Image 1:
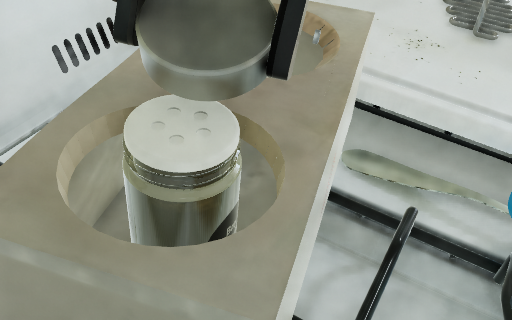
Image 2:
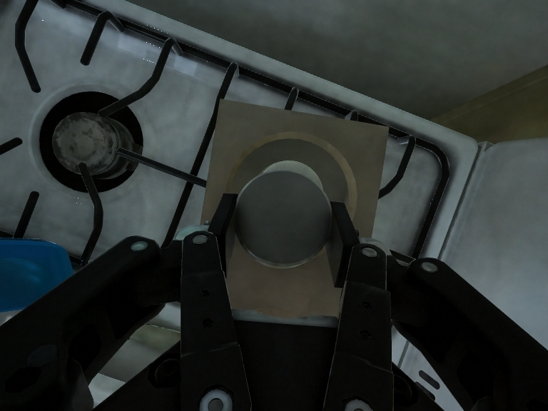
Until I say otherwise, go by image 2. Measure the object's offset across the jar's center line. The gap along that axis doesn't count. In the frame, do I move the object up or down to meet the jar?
up
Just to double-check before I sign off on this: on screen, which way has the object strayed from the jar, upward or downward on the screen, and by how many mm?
Downward, 13.0 mm
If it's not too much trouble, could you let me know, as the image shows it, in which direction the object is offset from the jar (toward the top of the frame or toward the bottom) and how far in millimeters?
Toward the bottom of the frame, 13.0 mm
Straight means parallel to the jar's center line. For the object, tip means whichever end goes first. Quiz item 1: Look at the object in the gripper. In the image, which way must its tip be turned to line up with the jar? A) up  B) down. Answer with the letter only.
A
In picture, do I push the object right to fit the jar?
Yes
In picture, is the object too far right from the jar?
No
